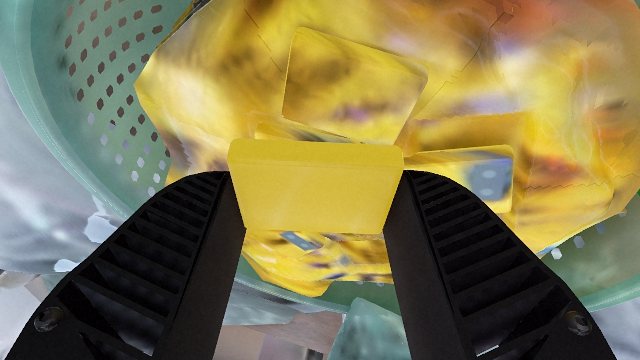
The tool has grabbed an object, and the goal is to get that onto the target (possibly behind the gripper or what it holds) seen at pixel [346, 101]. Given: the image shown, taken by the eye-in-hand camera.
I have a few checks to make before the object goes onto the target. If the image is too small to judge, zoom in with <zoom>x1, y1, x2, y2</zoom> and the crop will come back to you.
<zoom>140, 0, 440, 300</zoom>
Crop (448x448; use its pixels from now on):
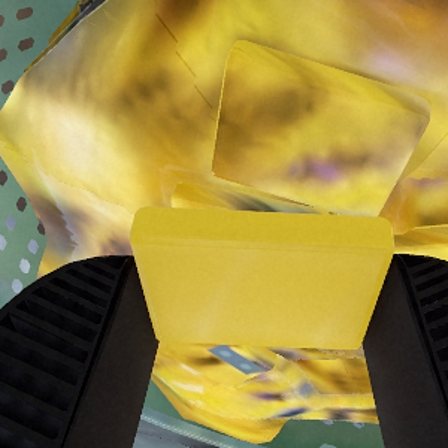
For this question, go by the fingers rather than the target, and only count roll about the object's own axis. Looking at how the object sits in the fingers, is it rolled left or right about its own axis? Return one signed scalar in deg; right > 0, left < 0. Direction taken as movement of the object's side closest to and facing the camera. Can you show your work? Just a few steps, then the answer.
Across its leading end, its midline runs from (148, 265) to (373, 275)
Square in the fingers, that would run from (149, 267) to (374, 273)
So it's rolled about 2° right
Final answer: +2
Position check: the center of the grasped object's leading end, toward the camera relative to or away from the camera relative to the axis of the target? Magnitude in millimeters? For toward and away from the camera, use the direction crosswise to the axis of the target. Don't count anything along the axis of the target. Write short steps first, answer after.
Leading end at (261, 270), target at (308, 151)
Gap along the axis ≈ 30.4 mm
Pushed straight on, it lands at (293, 159)
Its miss has a component of 11.5 px away from the camera
Scale that way ≈ 3.7 px/mm
Offset = 11.5 / 3.7 = 3.1 mm
Final answer: Away, 3.1 mm
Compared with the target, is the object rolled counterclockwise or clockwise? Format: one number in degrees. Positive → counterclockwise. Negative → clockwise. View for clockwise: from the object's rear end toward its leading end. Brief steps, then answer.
Across its leading end, its midline runs from (148, 265) to (373, 275)
Matched to the target, that would run from (147, 254) to (369, 285)
So it's rolled about 9° counterclockwise
Final answer: +9
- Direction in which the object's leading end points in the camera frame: [0.03, -0.80, 0.61]
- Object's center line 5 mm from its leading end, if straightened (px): (254, 293)
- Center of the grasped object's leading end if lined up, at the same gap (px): (277, 264)
